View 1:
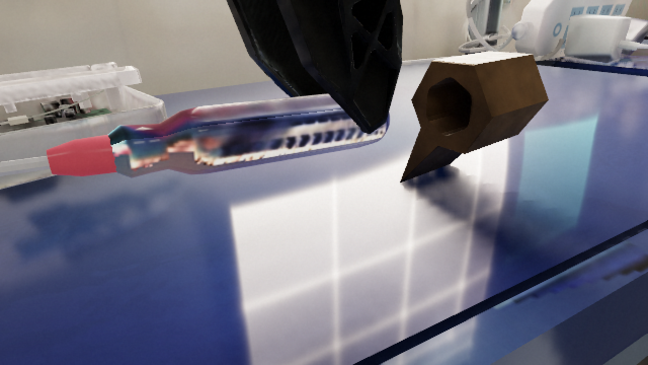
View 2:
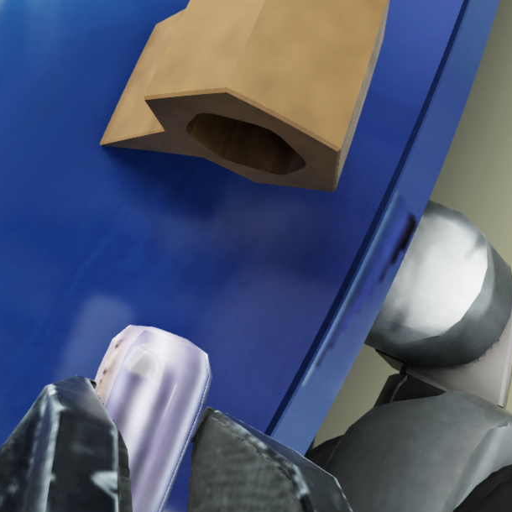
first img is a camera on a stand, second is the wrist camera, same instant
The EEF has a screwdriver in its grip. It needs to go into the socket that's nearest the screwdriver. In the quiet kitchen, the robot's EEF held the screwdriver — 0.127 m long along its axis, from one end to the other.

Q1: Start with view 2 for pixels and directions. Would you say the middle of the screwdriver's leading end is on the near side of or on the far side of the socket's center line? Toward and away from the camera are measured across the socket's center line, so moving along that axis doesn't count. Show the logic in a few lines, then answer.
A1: View 2: leading end at (170, 333), socket at (244, 145)
View 1: leading end at (378, 116), socket at (447, 107)
Let g be the gap along the axis, d the offset away from view 2's camera, and s the offset to the right in view 2
s ≈ -0.1 mm
In view 2 it looks 30.7 mm out along the axis: 0.94 g + 0.35 d = 30.7
In view 1 it looks -2.6 mm across the axis (down is positive): 0.99 d + 0.12 s = -2.6
Solving: g = 33.6 mm, d = -2.6 mm
So: Near side
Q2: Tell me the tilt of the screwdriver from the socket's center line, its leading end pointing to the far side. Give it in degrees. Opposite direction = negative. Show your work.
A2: Leading end at (170, 333)
10 mm back along its center line: (148, 393)
If it were straight, that would be at (148, 392)
The difference has a component of 0.8 px to the near side
At about 1.08 px/mm, that's 0.8 / 1.08 = 0.7 mm
Its tail end leans asin(0.7 / 10) = 4° that way, so its leading end points to the far side
So: 4
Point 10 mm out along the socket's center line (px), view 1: (429, 112)
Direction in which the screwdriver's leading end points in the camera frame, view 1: [0.83, -0.20, 0.52]
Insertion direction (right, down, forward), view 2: [0.36, -0.93, -0.04]
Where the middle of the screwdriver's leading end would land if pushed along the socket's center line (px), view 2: (245, 140)
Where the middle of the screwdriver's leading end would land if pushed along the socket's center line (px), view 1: (446, 100)
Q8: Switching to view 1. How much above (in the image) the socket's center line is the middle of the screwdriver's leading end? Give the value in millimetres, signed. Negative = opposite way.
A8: 2.6
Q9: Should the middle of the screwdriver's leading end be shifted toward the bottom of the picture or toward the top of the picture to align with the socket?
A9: Down
